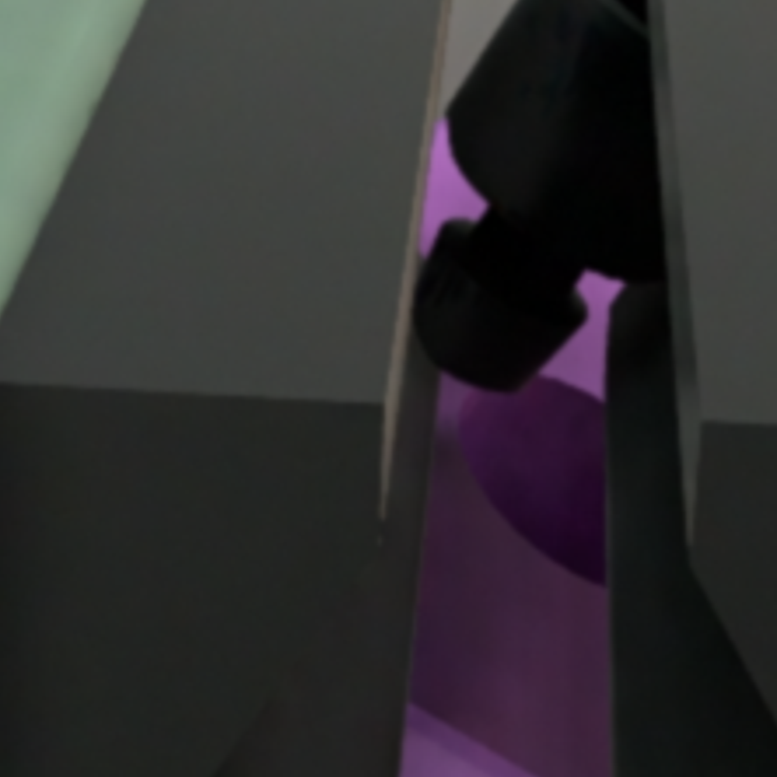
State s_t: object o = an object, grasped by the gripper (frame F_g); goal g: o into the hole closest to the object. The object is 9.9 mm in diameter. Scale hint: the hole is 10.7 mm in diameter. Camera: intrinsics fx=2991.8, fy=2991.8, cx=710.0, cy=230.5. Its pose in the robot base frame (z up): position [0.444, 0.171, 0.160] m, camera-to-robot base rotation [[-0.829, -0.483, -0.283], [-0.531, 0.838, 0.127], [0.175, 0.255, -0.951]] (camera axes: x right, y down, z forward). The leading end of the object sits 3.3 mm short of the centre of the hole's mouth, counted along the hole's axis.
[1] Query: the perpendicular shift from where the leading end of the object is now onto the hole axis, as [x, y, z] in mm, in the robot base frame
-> [-7.2, -0.6, -1.7]

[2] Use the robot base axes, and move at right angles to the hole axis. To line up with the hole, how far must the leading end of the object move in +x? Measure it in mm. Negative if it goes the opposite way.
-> -7

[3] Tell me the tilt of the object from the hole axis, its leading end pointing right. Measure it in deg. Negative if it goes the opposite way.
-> +4

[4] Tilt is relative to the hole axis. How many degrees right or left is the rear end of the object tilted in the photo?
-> 4° left.

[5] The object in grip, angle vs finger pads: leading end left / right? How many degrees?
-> 28 deg left

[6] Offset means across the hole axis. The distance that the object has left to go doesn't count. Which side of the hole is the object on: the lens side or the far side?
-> the lens side

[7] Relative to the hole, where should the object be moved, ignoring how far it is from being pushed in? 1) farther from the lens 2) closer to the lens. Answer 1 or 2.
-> 1

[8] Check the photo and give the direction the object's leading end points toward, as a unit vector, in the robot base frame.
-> [-0.02, 0.98, -0.18]

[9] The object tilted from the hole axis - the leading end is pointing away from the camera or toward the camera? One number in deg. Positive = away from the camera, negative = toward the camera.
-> -9

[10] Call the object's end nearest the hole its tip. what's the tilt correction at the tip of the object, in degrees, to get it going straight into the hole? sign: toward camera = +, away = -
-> -9°

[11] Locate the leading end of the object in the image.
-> [458, 355]

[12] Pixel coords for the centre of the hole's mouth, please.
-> [585, 481]

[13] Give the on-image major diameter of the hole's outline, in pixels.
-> 298

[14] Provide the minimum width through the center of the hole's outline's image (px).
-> 159

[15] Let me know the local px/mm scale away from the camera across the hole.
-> 14.9

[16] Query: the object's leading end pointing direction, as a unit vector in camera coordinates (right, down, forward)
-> [-0.54, 0.78, 0.30]

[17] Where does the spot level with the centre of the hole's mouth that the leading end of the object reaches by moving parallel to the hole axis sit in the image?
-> [409, 419]
